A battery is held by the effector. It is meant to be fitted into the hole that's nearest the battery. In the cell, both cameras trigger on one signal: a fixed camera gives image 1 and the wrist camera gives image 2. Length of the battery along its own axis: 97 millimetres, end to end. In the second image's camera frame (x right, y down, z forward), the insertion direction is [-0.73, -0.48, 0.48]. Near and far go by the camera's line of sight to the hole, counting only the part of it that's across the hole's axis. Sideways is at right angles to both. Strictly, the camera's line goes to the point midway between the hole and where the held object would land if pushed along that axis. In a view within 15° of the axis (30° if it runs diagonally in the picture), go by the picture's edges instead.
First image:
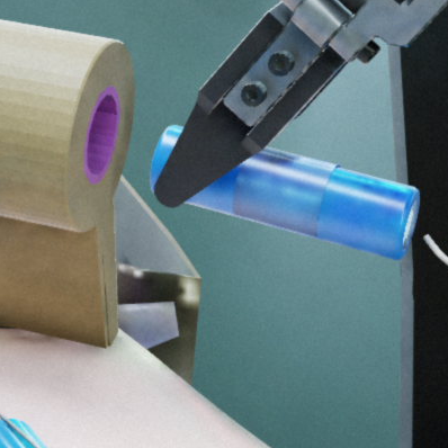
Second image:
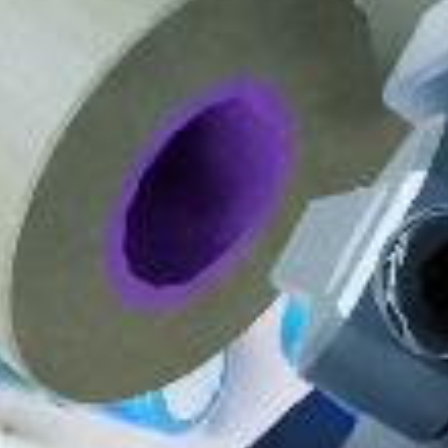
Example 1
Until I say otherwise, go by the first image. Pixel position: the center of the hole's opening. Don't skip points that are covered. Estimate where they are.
(102, 136)
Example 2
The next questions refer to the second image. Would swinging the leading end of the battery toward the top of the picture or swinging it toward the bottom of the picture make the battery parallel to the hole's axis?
down
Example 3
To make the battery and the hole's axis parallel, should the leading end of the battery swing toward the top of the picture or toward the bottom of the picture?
down
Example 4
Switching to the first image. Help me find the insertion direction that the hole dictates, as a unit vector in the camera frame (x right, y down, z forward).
[-0.94, -0.17, 0.28]
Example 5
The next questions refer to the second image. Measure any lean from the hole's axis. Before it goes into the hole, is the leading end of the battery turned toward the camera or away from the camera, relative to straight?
toward
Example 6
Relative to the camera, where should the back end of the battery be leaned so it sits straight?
Toward the camera
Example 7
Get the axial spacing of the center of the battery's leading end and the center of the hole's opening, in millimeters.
16.2
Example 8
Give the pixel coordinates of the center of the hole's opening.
(206, 193)
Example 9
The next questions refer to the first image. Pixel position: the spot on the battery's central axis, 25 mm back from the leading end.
(256, 184)
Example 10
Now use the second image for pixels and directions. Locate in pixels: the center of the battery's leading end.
(339, 282)
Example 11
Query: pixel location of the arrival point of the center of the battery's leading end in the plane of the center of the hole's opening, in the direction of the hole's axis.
(220, 199)
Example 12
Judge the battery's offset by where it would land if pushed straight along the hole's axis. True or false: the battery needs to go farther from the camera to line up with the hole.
False
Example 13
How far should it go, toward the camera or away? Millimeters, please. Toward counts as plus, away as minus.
+2.7 mm
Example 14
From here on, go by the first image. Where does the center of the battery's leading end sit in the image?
(162, 158)
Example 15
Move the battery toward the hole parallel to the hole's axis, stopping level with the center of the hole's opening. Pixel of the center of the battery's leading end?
(101, 147)
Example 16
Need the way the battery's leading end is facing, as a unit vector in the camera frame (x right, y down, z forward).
[-0.92, -0.24, 0.30]
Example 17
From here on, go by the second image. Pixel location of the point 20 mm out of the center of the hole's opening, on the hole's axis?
(355, 298)
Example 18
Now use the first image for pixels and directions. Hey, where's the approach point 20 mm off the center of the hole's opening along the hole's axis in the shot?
(177, 150)
